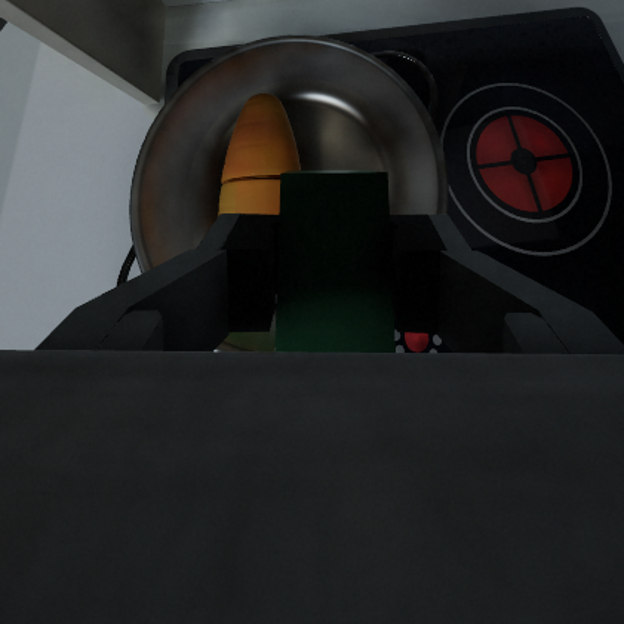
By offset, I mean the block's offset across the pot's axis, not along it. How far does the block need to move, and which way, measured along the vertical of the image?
21 mm toward the top
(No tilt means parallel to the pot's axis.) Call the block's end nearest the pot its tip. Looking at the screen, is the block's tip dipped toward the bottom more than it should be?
No
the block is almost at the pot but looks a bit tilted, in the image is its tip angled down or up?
its tip is angled up.
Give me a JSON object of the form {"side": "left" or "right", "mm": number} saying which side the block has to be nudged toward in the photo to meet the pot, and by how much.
{"side": "left", "mm": 14}
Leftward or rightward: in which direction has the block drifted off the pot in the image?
Rightward
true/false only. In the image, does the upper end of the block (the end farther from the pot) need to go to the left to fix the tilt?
true
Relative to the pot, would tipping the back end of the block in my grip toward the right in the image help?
No
